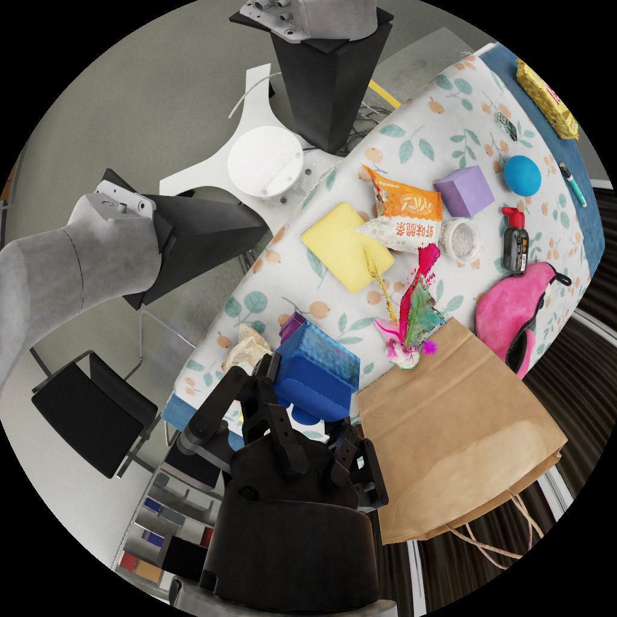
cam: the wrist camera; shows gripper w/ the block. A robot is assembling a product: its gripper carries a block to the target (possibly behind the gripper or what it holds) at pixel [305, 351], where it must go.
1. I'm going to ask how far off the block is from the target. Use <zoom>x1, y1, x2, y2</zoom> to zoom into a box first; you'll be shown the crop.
<zoom>220, 240, 410, 430</zoom>
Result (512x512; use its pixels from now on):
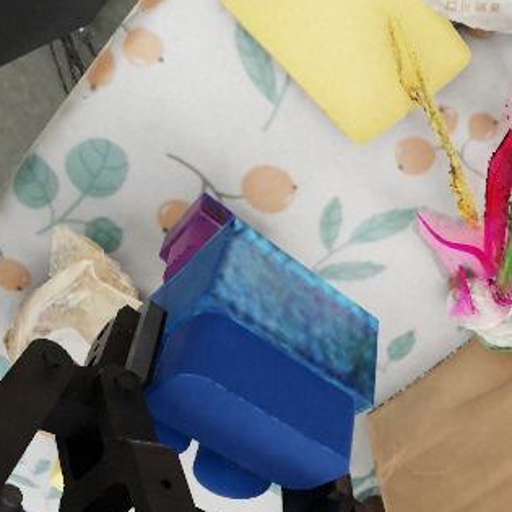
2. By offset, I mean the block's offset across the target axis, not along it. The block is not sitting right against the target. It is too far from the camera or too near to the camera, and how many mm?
Too near to the camera, by 16.1 mm.
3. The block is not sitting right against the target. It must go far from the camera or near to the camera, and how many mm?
Far from the camera, by 16.1 mm.
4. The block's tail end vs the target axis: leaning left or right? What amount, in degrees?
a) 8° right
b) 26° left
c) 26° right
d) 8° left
d
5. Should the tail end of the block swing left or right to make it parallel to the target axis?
Right
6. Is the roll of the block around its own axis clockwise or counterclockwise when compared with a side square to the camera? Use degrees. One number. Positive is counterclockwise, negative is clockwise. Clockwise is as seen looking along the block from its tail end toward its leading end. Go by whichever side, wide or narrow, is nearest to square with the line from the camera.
-28
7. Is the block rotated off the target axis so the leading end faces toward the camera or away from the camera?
Toward
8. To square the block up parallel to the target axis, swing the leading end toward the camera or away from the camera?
Away
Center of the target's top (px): x=231, y=300
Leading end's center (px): x=252, y=316
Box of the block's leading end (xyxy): [135, 214, 381, 393]
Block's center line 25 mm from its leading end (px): x=238, y=371
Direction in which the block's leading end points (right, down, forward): [0.20, -0.55, 0.81]
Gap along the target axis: 34.1 mm
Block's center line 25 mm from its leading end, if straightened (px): x=251, y=361
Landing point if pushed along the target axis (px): x=254, y=268
